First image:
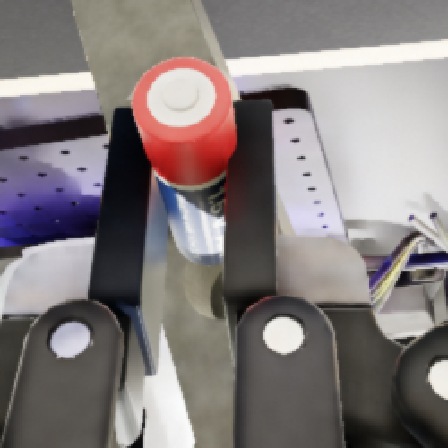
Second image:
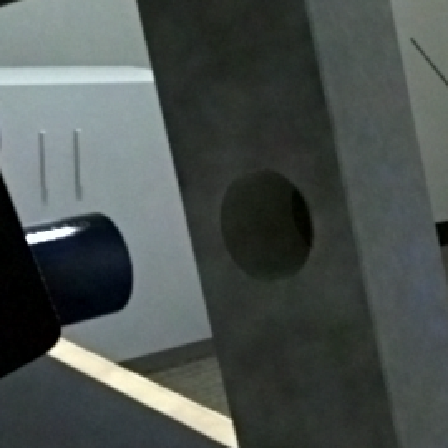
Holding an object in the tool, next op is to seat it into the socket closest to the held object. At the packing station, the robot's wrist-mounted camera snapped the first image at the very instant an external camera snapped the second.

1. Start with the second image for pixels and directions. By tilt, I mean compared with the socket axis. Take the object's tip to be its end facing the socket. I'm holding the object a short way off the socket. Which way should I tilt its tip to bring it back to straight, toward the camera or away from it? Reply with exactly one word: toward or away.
away
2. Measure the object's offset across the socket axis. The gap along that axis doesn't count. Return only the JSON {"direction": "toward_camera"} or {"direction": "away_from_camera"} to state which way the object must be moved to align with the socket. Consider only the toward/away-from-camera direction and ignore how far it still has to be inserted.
{"direction": "toward_camera"}
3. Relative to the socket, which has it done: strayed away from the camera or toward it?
away
